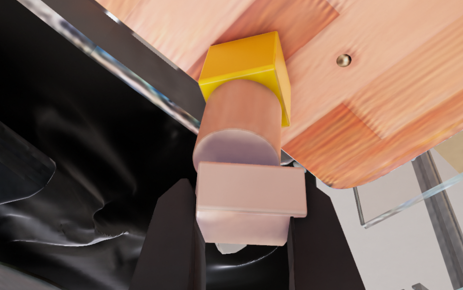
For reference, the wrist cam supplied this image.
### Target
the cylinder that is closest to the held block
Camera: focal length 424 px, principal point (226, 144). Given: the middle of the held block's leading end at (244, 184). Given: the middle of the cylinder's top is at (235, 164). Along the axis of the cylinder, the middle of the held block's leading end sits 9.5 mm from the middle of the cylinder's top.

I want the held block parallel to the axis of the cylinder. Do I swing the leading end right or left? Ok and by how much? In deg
right, 7°
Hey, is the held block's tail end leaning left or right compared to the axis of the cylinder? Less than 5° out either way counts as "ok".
right
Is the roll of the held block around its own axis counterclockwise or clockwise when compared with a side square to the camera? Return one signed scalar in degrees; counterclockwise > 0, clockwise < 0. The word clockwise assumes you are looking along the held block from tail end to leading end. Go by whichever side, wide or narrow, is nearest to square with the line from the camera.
-8
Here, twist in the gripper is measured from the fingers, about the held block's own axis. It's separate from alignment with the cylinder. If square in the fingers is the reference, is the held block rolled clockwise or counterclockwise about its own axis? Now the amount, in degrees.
clockwise, 11°
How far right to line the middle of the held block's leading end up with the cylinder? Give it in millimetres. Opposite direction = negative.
-4
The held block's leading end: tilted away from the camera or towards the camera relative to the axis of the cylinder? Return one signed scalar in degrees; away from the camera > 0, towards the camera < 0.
-20
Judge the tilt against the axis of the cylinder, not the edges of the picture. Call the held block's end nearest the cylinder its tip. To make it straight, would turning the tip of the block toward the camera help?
No
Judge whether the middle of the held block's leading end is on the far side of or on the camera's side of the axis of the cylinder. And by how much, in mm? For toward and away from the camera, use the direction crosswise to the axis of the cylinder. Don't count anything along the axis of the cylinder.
camera's side, 1 mm
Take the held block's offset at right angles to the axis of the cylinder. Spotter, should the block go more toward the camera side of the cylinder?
No
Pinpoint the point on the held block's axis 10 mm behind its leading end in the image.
(244, 215)
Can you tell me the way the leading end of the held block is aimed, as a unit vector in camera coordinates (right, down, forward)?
[0.02, -0.87, 0.50]
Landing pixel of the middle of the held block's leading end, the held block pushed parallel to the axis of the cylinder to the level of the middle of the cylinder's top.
(247, 164)
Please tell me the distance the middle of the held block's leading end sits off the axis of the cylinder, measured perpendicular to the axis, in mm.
4 mm
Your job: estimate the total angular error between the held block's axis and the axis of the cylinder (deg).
21°
